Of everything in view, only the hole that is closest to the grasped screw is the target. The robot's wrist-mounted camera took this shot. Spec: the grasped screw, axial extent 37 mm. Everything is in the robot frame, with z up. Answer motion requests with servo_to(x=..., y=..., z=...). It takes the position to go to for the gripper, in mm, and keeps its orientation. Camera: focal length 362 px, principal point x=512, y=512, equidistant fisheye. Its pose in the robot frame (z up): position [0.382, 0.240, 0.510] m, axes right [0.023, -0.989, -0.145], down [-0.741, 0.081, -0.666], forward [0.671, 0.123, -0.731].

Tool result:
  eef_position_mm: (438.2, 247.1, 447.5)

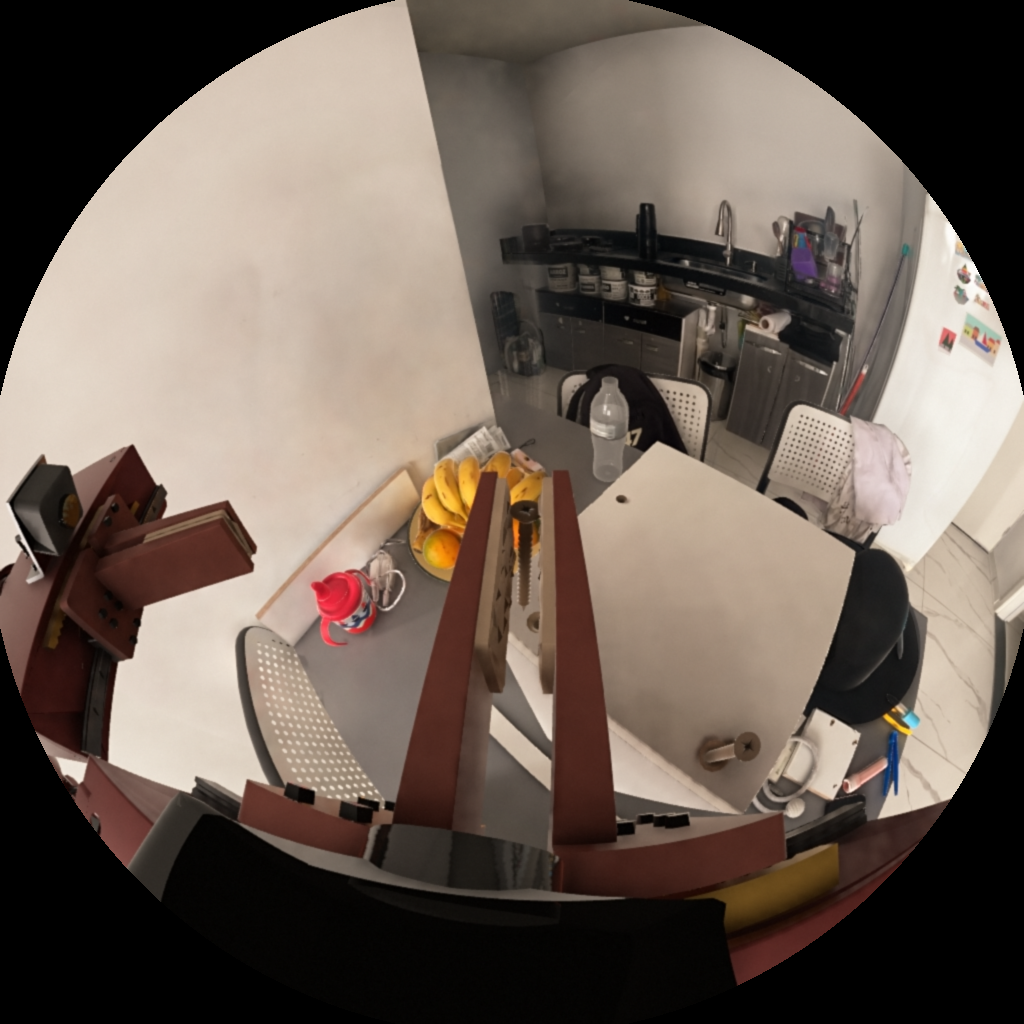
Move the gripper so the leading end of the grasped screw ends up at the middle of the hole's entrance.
servo_to(x=440.6, y=243.9, z=434.3)
